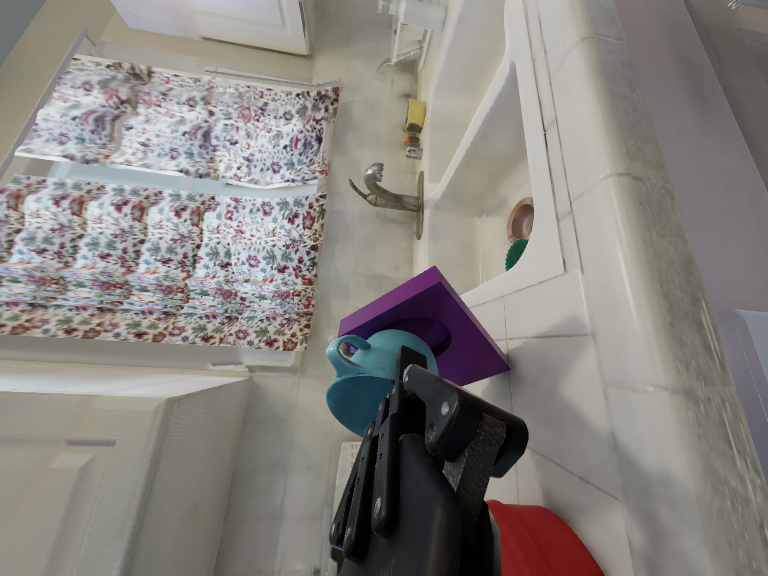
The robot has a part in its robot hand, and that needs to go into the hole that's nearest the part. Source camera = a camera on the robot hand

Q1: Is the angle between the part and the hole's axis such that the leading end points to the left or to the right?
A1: right

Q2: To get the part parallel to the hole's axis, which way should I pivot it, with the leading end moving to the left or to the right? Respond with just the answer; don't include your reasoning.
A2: left

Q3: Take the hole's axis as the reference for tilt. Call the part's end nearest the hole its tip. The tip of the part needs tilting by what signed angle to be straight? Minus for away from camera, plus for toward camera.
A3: +9°

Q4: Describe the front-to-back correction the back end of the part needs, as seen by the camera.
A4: Leaning away from the camera
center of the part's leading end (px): [399, 352]
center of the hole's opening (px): [412, 342]
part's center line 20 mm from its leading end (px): [395, 369]
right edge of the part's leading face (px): [432, 356]
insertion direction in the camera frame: [-0.02, -0.66, 0.76]
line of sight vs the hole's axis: 54°
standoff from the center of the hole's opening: 11 mm
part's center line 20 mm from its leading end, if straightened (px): [401, 371]
